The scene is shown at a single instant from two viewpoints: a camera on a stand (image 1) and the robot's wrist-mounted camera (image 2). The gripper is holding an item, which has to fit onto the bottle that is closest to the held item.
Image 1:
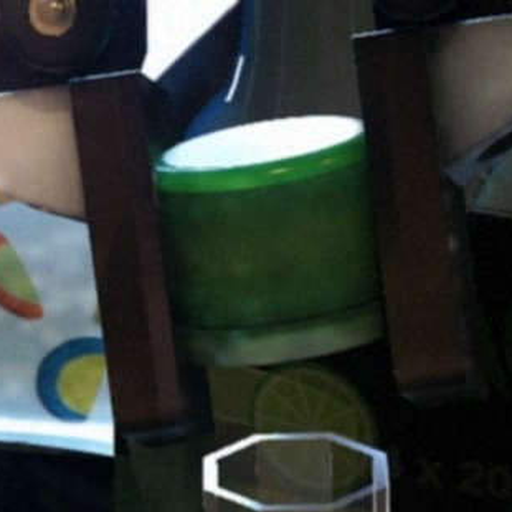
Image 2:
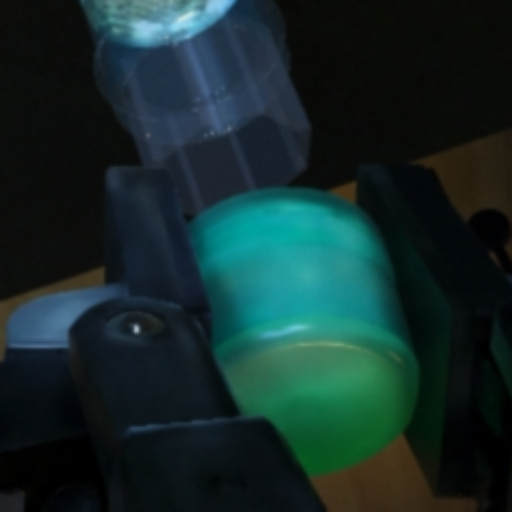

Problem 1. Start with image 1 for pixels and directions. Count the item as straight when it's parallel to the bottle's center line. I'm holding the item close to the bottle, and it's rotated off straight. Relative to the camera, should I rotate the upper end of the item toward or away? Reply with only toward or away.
toward
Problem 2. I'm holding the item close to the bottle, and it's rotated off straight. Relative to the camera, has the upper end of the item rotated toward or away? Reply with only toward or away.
away
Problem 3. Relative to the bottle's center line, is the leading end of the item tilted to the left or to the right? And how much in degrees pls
9° right
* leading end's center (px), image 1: [294, 333]
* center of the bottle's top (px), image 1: [295, 471]
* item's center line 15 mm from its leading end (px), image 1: [270, 194]
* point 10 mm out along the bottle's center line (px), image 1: [293, 384]
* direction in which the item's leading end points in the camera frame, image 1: [0.16, 0.96, 0.24]
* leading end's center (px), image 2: [272, 269]
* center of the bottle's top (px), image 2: [231, 164]
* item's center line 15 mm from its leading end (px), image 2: [295, 370]
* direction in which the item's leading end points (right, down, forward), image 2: [-0.01, -0.63, 0.77]
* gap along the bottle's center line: 16 mm
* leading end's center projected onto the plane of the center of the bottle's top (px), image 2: [232, 164]
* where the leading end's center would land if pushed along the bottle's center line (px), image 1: [296, 471]
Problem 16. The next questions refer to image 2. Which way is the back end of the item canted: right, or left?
It's canted left.
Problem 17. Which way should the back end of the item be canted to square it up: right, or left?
It should be canted right.
